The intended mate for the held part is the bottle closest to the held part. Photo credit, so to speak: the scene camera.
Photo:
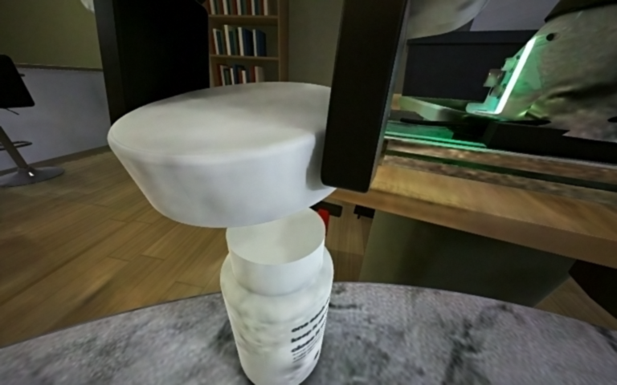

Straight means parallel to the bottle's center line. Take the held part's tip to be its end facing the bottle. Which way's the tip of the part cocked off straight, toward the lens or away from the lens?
Away

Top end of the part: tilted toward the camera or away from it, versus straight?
Toward

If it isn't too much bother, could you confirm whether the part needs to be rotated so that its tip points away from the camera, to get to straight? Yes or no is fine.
No

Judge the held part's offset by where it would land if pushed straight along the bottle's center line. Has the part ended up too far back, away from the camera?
No

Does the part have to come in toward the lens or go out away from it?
out

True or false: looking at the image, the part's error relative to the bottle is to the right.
False

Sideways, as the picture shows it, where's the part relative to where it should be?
Too far left

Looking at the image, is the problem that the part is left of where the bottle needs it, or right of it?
It's left of it.

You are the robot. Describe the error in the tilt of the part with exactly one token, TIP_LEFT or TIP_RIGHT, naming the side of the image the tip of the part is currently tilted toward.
TIP_RIGHT
